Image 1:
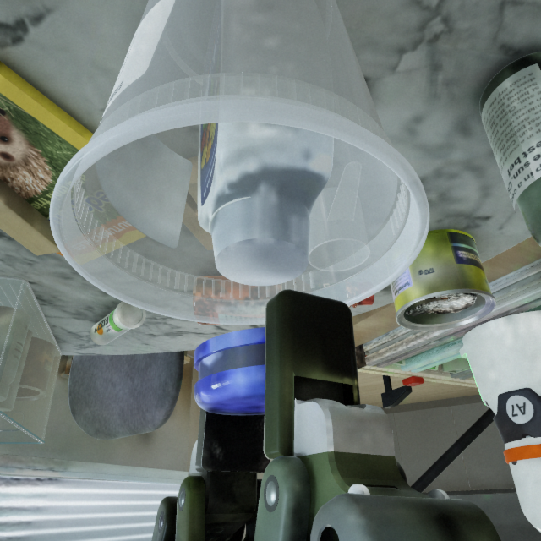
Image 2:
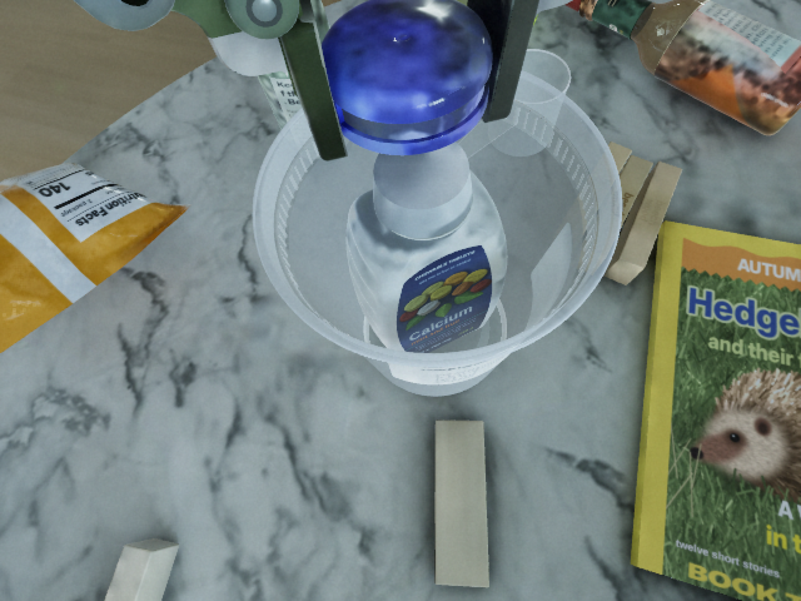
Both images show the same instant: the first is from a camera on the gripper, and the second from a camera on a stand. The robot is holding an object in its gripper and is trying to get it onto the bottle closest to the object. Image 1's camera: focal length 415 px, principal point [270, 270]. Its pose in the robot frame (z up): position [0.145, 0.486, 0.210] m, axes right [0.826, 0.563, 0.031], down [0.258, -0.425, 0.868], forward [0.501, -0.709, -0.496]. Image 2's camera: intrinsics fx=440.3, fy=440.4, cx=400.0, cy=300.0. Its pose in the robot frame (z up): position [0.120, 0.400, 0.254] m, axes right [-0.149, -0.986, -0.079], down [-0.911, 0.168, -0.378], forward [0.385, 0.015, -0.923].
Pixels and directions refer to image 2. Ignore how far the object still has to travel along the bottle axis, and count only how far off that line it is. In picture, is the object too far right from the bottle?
No

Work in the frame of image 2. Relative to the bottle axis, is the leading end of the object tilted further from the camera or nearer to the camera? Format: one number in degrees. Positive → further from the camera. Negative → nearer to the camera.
-4

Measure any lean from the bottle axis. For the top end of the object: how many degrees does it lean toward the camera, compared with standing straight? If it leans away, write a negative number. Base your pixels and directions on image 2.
-4°

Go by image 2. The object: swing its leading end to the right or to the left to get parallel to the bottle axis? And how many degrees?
0°

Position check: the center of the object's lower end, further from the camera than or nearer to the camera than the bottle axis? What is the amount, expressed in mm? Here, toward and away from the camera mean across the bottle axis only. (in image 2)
nearer, 1.5 mm

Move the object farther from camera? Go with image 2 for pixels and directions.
Yes
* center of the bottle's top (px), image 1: [262, 264]
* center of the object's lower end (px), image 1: [265, 349]
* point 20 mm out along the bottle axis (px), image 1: [263, 321]
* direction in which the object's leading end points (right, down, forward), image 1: [-0.08, -0.89, 0.45]
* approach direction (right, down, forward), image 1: [-0.03, -0.87, 0.50]
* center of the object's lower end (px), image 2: [407, 96]
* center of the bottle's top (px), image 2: [420, 168]
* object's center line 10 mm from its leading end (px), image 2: [405, 59]
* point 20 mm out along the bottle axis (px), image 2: [418, 120]
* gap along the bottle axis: 30.0 mm
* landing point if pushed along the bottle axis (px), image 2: [413, 173]
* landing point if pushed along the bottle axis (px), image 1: [263, 260]

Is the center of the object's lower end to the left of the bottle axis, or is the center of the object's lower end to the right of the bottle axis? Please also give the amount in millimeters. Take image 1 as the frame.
right, 0.4 mm

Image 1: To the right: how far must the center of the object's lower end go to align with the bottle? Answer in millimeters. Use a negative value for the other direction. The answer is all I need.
-0.4

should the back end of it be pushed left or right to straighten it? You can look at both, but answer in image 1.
left

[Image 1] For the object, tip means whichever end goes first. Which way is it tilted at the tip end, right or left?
left
